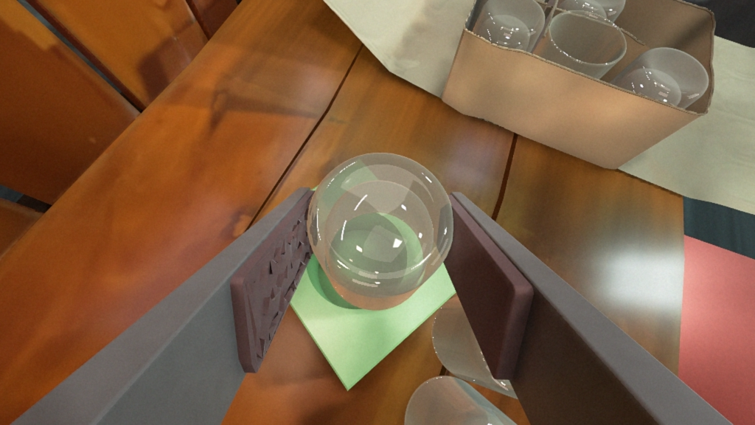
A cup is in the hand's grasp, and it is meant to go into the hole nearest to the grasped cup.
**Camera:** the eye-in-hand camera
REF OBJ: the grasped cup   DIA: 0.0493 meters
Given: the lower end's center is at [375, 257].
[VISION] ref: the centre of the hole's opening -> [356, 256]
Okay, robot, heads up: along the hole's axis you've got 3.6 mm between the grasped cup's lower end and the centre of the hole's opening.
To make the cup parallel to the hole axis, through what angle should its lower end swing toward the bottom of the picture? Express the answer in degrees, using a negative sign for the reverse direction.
2
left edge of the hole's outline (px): [305, 255]
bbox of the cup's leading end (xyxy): [325, 210, 425, 310]
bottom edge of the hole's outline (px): [355, 309]
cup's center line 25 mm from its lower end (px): [377, 246]
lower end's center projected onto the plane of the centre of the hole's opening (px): [375, 258]
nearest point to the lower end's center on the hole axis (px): [356, 254]
